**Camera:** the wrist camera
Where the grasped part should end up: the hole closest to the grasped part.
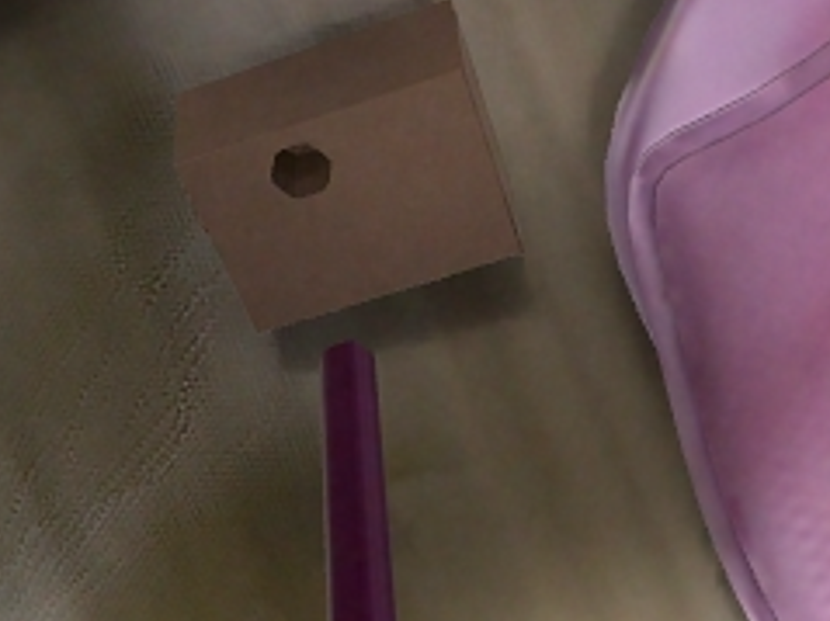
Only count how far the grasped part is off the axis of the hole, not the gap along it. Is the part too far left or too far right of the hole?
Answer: right
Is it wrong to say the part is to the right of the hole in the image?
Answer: No
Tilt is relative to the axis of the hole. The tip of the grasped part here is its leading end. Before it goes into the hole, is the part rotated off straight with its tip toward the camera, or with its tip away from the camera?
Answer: It's rotated with its tip away from the camera.
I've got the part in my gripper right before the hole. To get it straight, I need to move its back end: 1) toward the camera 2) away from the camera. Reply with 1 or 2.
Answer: 2
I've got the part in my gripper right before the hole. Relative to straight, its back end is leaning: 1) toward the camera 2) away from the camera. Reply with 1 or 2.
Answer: 1
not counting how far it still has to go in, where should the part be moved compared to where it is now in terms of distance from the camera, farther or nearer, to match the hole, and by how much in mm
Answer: nearer, 3 mm
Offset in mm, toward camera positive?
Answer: -3 mm
